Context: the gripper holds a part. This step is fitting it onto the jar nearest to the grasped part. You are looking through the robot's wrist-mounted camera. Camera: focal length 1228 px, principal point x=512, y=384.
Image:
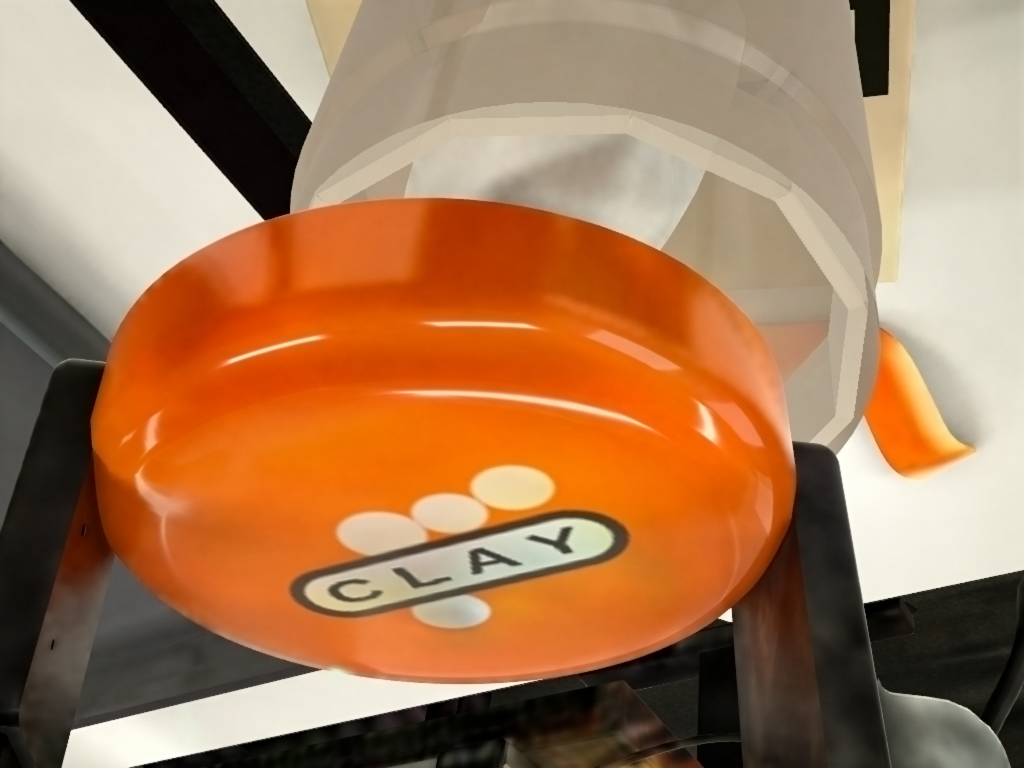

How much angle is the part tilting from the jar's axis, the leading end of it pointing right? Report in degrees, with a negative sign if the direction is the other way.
-7
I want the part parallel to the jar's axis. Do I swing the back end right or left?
left
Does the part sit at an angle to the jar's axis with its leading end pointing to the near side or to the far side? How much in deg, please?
near side, 6°
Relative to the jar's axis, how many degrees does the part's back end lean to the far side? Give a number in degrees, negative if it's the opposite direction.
+6
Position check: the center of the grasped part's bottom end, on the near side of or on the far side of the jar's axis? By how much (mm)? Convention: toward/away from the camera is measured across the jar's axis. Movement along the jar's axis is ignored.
far side, 6 mm
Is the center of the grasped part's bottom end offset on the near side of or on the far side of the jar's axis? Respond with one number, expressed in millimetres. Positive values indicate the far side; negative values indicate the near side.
+6
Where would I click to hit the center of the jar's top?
x=564, y=362
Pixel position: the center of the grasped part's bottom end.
x=448, y=432
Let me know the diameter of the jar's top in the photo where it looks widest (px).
589 px
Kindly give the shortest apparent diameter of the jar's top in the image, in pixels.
420 px
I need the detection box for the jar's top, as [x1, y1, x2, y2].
[279, 115, 868, 540]
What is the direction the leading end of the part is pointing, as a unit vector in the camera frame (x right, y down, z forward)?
[0.01, -0.80, 0.60]
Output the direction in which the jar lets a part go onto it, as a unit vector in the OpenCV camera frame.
[0.12, -0.71, 0.69]
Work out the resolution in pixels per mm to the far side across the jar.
6.4
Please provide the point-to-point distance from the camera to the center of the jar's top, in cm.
13.6 cm
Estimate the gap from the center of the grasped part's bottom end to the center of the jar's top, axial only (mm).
8 mm
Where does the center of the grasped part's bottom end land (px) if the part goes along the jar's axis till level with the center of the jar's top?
x=458, y=380
